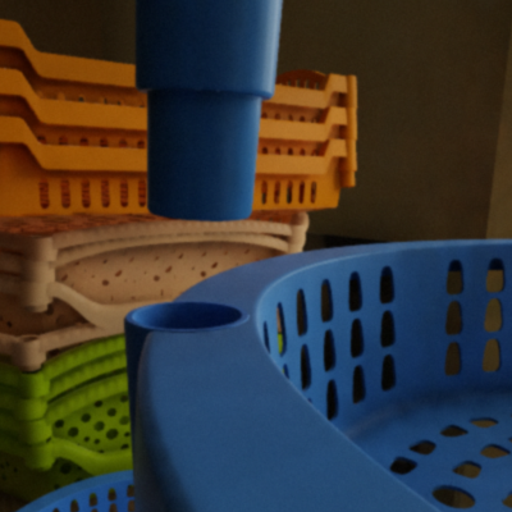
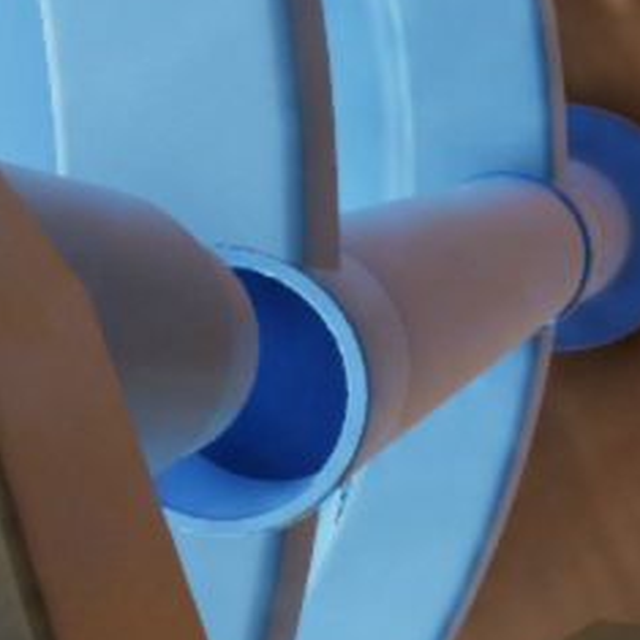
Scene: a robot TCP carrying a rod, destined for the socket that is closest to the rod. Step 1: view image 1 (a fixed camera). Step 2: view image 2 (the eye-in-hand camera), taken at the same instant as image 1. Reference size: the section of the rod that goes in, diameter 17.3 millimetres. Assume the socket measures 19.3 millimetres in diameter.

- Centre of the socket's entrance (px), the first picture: (187, 314)
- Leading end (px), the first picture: (199, 213)
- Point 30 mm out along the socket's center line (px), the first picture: (184, 141)
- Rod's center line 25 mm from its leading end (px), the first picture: (207, 44)
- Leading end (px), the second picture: (142, 345)
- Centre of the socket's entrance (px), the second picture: (218, 391)
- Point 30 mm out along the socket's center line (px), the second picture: (146, 425)
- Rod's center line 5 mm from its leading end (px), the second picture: (125, 344)
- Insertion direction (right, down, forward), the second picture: [0.36, -0.03, 0.93]
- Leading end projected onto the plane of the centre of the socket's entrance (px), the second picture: (186, 329)
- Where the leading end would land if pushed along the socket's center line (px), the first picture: (200, 320)

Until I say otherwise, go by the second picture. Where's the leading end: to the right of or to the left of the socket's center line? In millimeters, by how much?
Left, 2 mm

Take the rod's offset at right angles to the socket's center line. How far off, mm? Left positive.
2 mm

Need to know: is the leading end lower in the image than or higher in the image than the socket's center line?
Higher

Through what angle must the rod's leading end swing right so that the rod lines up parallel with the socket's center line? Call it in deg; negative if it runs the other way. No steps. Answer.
-3

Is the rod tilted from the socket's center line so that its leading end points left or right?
Right

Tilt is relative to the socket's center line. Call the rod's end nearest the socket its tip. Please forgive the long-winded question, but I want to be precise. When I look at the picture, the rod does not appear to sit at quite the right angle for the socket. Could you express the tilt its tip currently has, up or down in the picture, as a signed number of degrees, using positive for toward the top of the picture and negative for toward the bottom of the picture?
-5°
